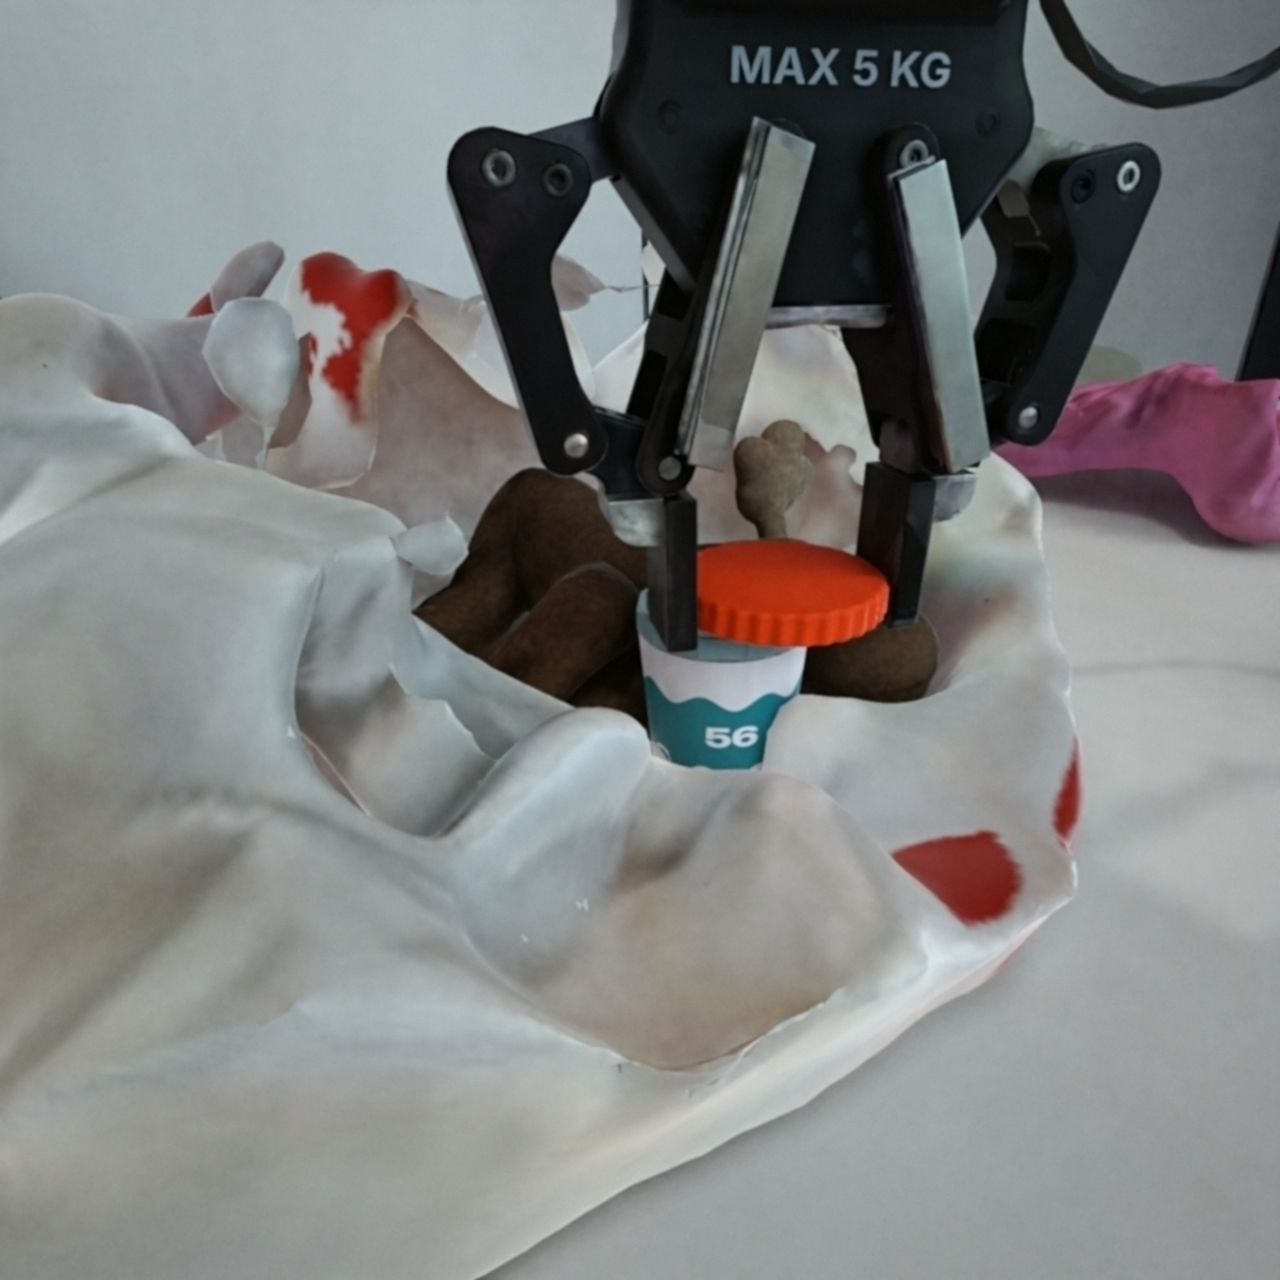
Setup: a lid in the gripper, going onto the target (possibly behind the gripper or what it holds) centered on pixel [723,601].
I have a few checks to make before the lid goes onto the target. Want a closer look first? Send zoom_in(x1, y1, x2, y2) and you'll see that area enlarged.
zoom_in(550, 430, 1030, 910)
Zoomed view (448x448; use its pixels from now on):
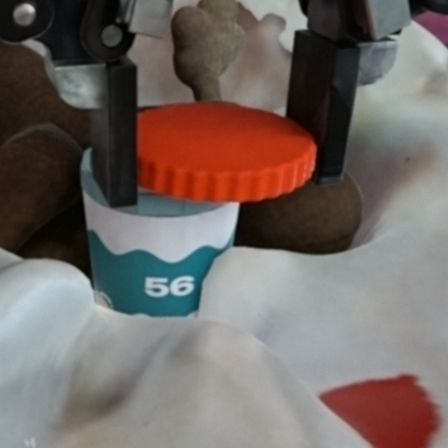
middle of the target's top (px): (161, 160)
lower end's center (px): (211, 161)
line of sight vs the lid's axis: 67 degrees
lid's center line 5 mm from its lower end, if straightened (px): (212, 143)
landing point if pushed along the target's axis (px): (210, 175)
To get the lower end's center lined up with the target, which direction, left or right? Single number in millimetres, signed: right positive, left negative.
-13.5
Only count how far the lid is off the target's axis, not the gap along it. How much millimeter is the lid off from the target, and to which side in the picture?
13.5 mm to the right
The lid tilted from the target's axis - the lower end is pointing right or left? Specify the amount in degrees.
0 degrees
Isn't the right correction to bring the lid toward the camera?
No
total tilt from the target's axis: 1 degree
